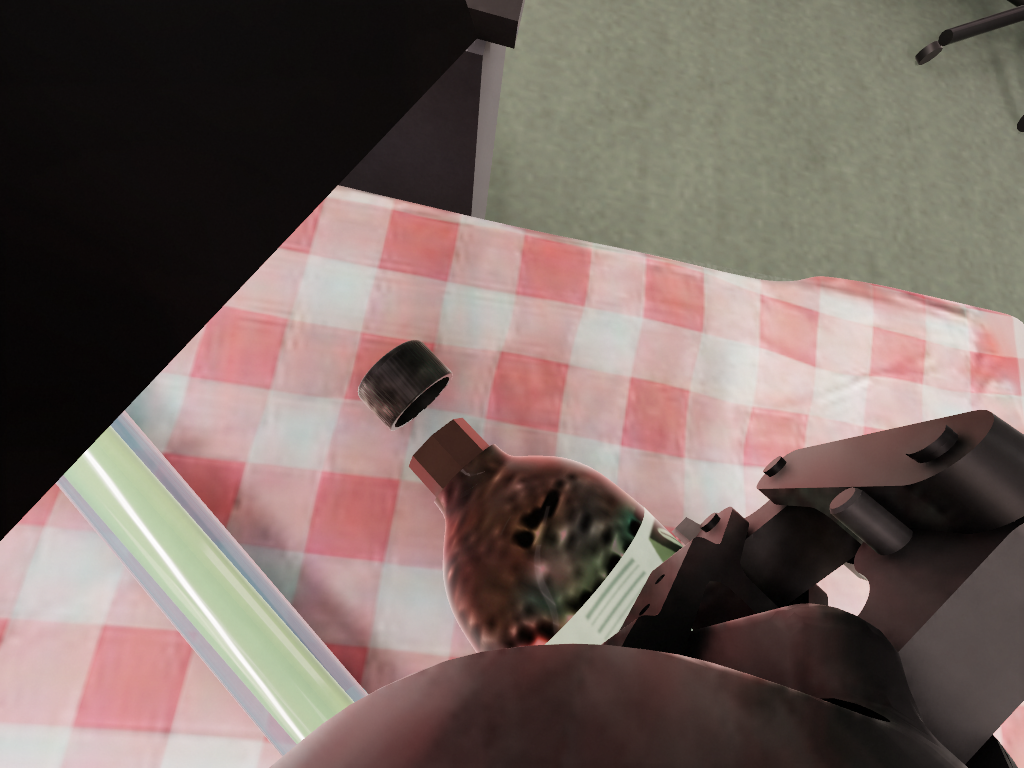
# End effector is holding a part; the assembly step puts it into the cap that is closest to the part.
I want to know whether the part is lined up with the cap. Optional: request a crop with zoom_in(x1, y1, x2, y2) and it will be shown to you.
zoom_in(260, 260, 630, 630)
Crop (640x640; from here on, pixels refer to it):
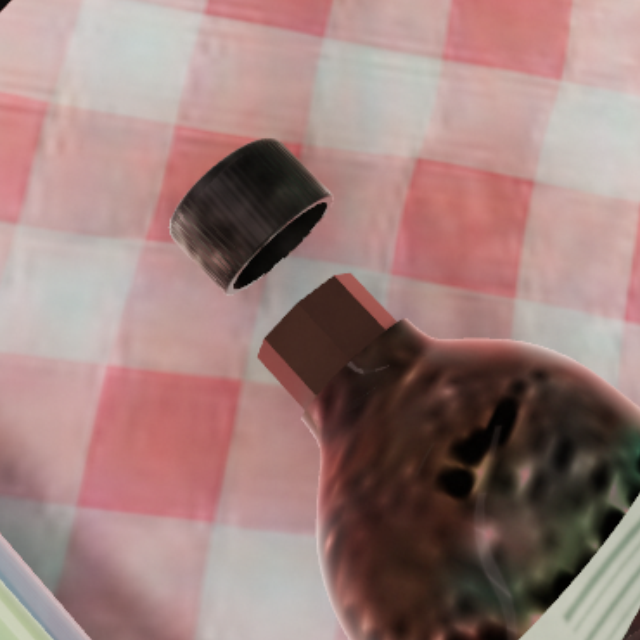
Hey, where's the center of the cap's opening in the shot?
(281, 245)
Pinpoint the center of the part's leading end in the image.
(304, 313)
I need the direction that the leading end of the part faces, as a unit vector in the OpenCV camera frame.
[-0.70, -0.69, 0.18]
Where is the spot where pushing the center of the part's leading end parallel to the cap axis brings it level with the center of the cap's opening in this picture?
(256, 263)
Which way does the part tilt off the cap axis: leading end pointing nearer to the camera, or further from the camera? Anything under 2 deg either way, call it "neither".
further
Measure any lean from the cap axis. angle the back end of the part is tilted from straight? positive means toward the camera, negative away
+6°
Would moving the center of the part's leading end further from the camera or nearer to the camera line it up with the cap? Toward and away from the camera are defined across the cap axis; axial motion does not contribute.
further
